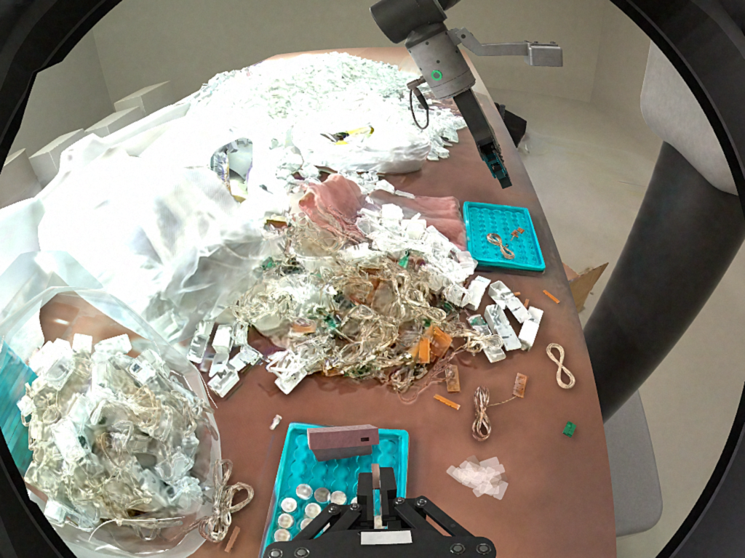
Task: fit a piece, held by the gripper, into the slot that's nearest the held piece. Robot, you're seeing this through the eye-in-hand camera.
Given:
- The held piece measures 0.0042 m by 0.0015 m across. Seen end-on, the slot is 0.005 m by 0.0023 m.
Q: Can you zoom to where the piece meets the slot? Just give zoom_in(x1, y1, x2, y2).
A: zoom_in(330, 430, 430, 530)
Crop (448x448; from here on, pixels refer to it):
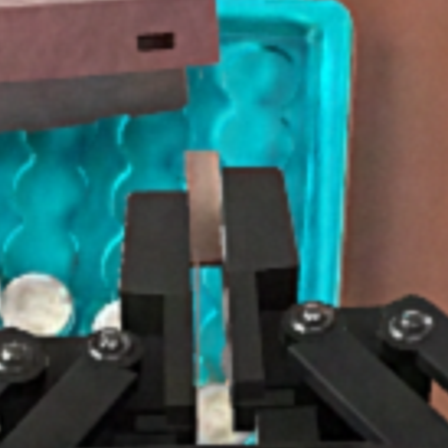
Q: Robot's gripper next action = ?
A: Swing the piece's back end 10° right and 27° toward the top of the picture, pivoting on its leading end. Move the piece 5 mm left and 15 mm toward the top of the picture. Then guide it straight in.
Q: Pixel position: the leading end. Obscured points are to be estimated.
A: (201, 154)
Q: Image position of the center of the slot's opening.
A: (156, 42)
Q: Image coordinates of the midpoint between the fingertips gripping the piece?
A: (203, 206)
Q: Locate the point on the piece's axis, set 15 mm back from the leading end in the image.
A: (204, 228)
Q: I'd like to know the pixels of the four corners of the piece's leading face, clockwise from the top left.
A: (185, 150), (218, 149), (218, 158), (185, 159)
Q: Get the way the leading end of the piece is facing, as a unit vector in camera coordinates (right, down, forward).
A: [-0.02, -0.16, 0.99]
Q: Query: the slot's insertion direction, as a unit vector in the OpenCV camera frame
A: [-0.21, 0.31, 0.93]
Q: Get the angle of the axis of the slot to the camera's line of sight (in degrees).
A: 13
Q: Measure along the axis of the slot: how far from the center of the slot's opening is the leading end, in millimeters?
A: Hard to tell from nearly end-on: probably 0 to 11 mm. A look from the side would help.
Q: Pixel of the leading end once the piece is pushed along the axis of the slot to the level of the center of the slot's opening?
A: (194, 148)
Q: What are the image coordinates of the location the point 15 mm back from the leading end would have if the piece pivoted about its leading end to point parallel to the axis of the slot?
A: (229, 177)
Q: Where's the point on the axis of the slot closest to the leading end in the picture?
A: (162, 46)
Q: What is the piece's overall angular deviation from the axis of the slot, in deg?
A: 29
